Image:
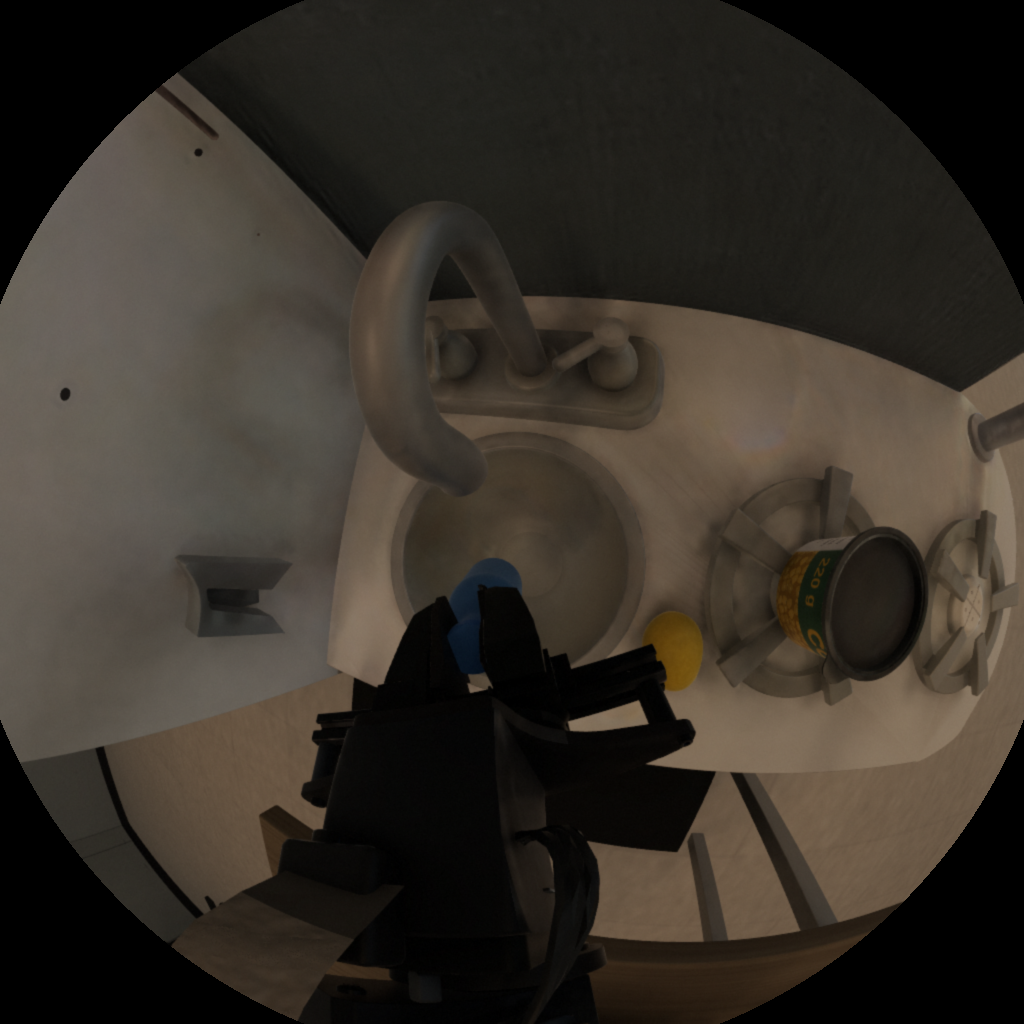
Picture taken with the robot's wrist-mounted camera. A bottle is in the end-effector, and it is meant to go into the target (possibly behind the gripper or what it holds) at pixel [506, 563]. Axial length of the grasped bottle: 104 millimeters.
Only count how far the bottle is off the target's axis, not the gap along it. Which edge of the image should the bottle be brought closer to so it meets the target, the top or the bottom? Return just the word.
top

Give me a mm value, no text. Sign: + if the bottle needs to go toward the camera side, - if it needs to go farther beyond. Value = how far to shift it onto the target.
7.4

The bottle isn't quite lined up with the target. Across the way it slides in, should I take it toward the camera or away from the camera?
toward

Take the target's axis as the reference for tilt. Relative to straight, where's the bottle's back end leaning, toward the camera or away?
It's leaning toward the camera.

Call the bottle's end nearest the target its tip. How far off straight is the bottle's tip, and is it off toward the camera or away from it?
12°, away from the camera

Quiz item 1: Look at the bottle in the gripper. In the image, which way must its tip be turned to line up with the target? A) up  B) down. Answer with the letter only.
B

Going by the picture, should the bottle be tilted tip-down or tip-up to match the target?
tip-down
